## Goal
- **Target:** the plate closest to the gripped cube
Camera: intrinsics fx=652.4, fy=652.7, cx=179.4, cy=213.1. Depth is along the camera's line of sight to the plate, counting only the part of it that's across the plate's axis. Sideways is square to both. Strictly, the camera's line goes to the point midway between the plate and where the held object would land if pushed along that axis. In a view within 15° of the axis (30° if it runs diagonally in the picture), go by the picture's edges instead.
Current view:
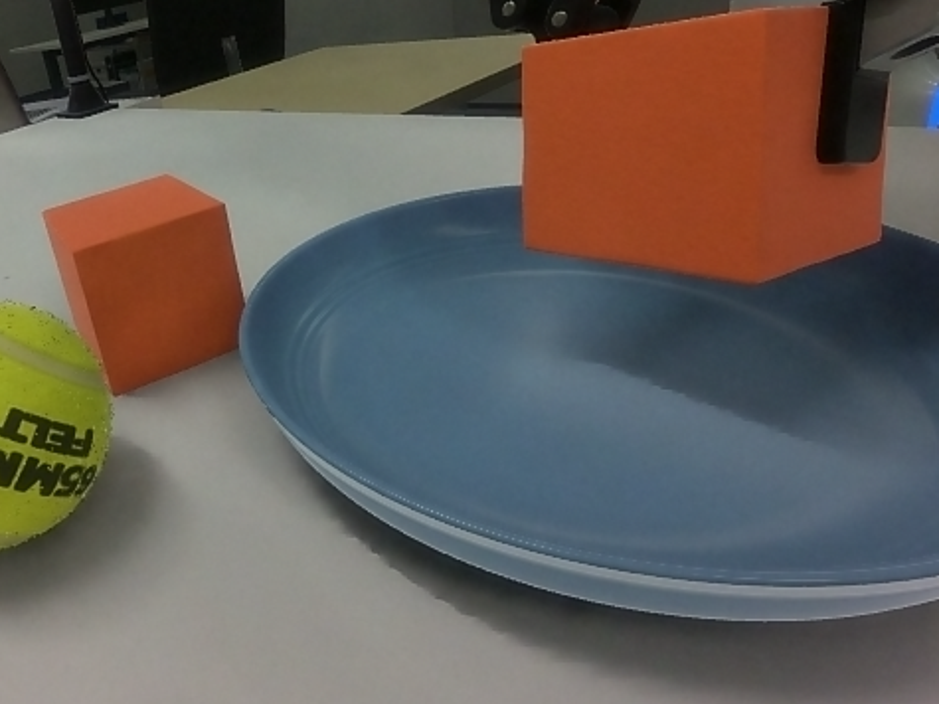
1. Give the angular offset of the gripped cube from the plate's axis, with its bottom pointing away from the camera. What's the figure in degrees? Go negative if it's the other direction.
-12
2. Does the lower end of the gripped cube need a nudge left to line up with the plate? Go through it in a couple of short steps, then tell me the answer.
Bottom at [688, 246], plate at [566, 293]
Gap along the axis ≈ 10.9 mm
Pushed straight in, it lands at [686, 280]
Its miss has a component of 119.8 px right
Scale that way ≈ 4.08 px/mm
Offset = 119.8 / 4.08 = 29.4 mm
Answer: Yes
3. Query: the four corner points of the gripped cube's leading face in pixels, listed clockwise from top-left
[521, 249], [644, 219], [882, 242], [755, 286]
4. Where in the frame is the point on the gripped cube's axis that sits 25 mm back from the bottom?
[689, 159]
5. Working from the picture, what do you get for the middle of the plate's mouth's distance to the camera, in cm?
23.0 cm
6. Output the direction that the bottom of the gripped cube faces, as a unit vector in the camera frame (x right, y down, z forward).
[0.09, 0.99, 0.14]
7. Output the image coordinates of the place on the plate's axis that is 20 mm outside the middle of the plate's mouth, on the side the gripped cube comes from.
[565, 232]
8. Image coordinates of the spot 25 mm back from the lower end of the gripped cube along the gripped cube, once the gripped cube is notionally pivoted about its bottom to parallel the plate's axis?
[693, 163]
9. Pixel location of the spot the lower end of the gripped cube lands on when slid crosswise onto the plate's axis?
[565, 260]
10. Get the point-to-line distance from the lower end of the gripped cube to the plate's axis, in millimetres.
32.5 mm
